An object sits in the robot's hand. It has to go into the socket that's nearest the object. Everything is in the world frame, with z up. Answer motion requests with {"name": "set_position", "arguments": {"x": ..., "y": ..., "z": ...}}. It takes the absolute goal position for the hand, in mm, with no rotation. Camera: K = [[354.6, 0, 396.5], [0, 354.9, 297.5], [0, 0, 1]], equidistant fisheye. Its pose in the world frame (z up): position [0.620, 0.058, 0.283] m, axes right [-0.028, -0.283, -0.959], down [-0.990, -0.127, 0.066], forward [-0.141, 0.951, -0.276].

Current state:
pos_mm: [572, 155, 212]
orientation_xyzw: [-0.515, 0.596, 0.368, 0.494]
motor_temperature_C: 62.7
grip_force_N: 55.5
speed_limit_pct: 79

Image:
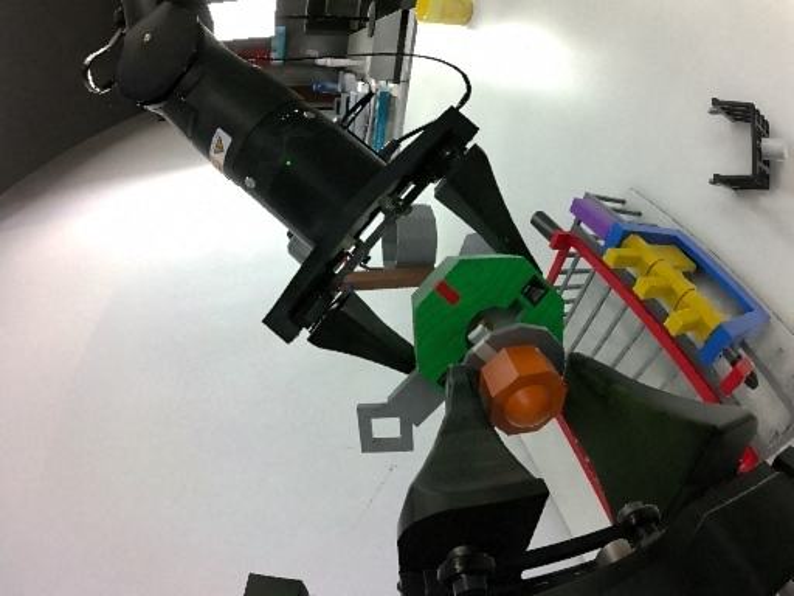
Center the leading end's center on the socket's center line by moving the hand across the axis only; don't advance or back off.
{"name": "set_position", "arguments": {"x": 576, "y": 155, "z": 212}}
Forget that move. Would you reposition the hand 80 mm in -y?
{"name": "set_position", "arguments": {"x": 572, "y": 75, "z": 212}}
